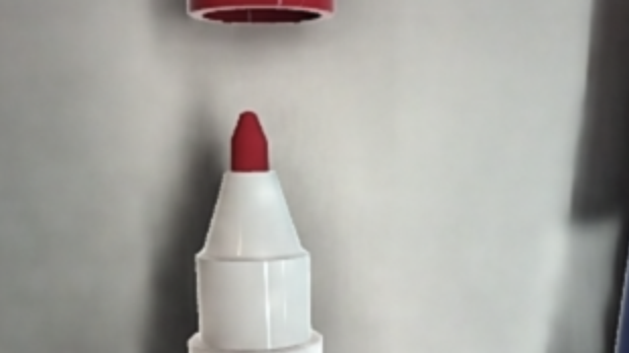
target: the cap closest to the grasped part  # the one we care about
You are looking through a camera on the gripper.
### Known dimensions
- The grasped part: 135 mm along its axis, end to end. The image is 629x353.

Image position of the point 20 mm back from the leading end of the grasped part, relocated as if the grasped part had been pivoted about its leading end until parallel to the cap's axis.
(255, 303)
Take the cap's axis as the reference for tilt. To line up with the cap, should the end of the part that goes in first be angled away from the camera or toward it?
toward
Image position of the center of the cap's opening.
(262, 16)
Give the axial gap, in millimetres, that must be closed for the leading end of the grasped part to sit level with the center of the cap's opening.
9.2 mm
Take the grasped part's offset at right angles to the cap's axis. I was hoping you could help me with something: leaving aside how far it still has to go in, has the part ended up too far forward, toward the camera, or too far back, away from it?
forward
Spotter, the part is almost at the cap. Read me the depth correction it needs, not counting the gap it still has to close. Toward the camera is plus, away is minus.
-3.4 mm
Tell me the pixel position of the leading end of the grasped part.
(248, 110)
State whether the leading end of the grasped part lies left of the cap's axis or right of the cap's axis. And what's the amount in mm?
Left, 1.7 mm
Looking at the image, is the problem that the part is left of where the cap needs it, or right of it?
It's left of it.
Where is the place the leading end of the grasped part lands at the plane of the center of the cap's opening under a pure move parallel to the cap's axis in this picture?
(244, 11)
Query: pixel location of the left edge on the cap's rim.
(201, 15)
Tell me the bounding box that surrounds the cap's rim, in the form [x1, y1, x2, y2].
[201, 8, 321, 23]
